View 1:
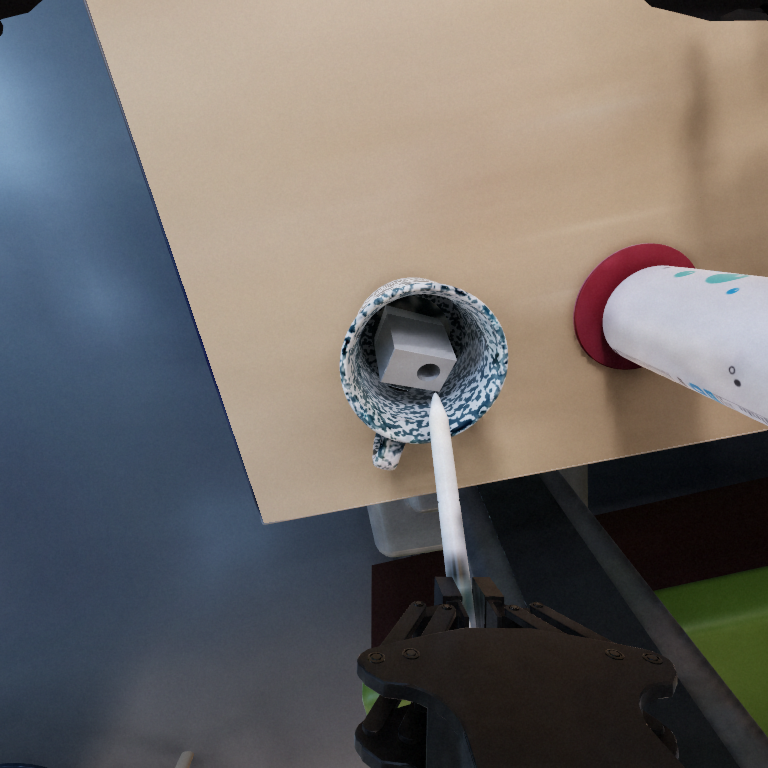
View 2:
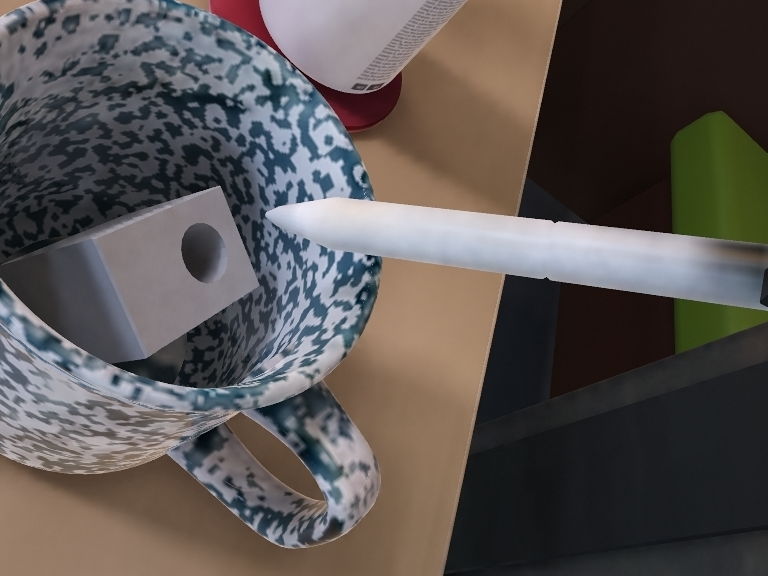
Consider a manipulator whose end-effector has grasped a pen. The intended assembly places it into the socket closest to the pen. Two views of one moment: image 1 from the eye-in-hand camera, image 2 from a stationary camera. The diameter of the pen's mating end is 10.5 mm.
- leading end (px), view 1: (435, 393)
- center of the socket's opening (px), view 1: (428, 372)
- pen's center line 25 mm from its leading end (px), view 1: (440, 435)
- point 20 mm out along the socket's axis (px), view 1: (435, 395)
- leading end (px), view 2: (267, 214)
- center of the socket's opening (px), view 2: (205, 253)
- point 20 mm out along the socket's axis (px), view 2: (269, 237)
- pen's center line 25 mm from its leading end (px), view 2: (376, 228)
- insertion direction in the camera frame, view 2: [-0.83, 0.14, 0.53]
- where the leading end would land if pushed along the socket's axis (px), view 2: (186, 236)
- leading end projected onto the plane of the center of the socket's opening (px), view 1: (426, 365)
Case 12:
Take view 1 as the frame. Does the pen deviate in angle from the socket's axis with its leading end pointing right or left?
right
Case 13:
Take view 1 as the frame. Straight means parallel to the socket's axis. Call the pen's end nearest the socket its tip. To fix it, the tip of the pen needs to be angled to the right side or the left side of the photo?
It needs to be angled to the left side.
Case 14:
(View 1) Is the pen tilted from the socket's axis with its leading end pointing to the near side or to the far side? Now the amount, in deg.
near side, 18 degrees
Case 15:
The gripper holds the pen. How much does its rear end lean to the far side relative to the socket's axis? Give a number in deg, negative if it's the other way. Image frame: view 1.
18
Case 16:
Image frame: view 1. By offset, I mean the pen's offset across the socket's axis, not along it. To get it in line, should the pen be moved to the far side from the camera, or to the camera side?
To the far side from the camera, 6.3 mm.
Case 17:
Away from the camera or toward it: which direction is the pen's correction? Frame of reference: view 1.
Away from the camera.
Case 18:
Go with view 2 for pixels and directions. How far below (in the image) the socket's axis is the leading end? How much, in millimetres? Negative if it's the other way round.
-4.8
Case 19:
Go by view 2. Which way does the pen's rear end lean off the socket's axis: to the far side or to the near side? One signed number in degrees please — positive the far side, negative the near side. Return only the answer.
6
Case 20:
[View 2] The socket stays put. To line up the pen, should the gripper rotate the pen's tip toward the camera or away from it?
Rotate the tip 6° away from the camera.
